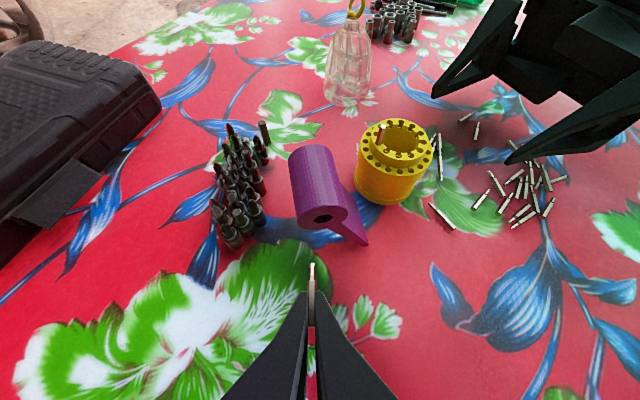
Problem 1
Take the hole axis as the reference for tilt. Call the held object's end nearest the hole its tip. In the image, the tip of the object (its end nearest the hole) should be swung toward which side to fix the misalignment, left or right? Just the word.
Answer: left
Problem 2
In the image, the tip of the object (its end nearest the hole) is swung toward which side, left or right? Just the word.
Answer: right
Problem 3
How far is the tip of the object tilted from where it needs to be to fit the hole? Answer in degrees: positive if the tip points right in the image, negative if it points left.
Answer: +10°
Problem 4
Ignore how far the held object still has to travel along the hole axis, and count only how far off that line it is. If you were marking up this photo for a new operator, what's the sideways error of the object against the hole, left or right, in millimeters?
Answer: Left, 9.3 mm
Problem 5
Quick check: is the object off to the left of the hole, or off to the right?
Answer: It's off to the left.
